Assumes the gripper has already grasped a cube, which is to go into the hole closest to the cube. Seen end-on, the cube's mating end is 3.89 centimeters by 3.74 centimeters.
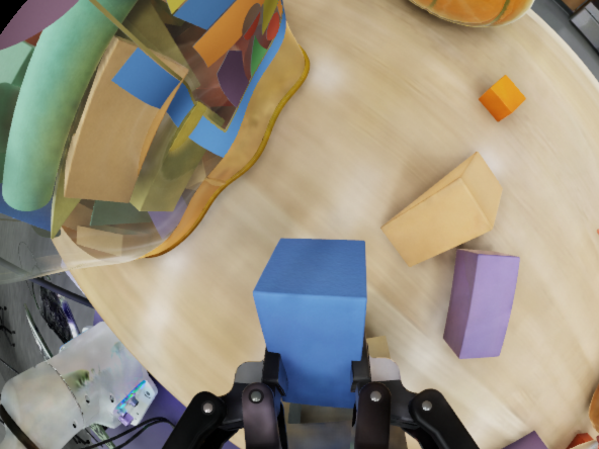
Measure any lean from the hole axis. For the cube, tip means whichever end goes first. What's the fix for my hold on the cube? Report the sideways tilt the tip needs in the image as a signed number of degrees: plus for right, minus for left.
8°
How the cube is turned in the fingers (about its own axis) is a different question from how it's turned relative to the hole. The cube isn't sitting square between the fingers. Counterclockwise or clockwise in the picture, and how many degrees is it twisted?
Clockwise, 7°
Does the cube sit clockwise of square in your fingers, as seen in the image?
Yes
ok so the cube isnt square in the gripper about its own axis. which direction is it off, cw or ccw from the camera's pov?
cw
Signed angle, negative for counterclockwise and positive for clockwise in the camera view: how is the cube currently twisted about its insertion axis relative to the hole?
6°
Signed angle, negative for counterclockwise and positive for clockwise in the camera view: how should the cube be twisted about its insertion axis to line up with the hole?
-6°
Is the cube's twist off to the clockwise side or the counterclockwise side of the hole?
clockwise
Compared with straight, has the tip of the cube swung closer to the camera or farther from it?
farther
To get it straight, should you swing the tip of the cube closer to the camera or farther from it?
closer
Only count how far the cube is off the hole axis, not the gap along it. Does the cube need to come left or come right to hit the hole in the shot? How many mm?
Left, 1.5 mm
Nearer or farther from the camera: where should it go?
farther
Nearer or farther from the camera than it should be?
nearer
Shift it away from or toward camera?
Away
